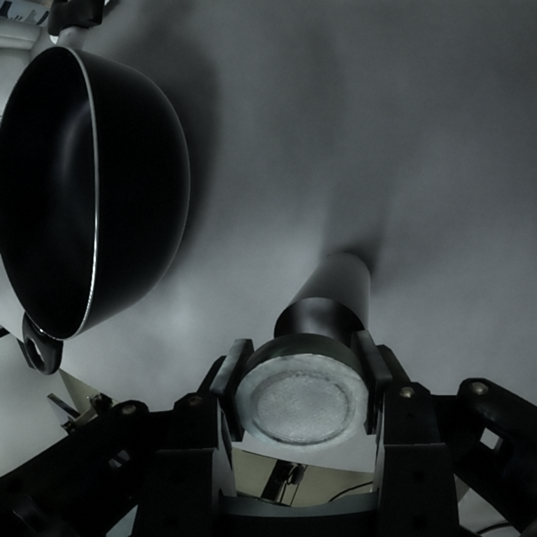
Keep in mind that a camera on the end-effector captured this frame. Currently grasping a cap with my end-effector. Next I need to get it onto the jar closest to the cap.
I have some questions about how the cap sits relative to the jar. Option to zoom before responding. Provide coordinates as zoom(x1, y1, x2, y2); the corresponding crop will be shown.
zoom(200, 260, 400, 460)
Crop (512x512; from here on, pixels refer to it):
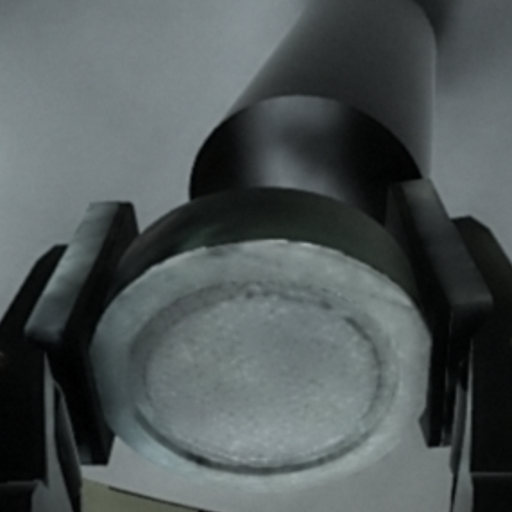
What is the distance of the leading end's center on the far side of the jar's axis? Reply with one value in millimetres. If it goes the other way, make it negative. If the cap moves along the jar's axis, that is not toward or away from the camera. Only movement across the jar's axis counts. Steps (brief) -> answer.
Leading end at [263, 322], jar at [305, 210]
Gap along the axis ≈ 28.8 mm
Pushed straight on, it lands at [307, 213]
Its miss has a component of 2.3 px farther from the camera
Scale that way ≈ 5.19 px/mm
Offset = 2.3 / 5.19 = 0.4 mm
Answer: 0.4
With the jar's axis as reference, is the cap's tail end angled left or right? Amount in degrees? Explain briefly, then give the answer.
Leading end at [263, 322]
10 mm back along its center line: [261, 373]
If it were straight, that would be at [242, 372]
The difference has a component of 18.5 px right
At about 8.41 px/mm, that's 18.5 / 8.41 = 2.2 mm
Its tail end leans asin(2.2 / 10) = 13° that way, so its leading end points left
Answer: Right, 13°
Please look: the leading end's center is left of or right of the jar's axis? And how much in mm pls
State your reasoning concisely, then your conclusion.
Leading end at [263, 322], jar at [305, 210]
Gap along the axis ≈ 28.8 mm
Pushed straight on, it lands at [307, 213]
Its miss has a component of 3.0 px right
Scale that way ≈ 6.07 px/mm
Offset = 3.0 / 6.07 = 0.5 mm
Answer: Right, 0.5 mm
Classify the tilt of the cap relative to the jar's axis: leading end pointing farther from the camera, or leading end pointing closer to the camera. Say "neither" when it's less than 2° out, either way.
Farther
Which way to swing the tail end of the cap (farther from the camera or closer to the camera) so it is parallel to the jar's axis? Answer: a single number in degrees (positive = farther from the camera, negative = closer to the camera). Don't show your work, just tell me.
5
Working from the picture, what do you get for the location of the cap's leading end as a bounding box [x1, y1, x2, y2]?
[108, 187, 418, 425]
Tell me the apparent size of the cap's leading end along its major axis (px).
310 px
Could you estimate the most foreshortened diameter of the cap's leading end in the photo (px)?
238 px
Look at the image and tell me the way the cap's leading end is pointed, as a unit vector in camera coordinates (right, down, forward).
[0.12, -0.25, 0.96]
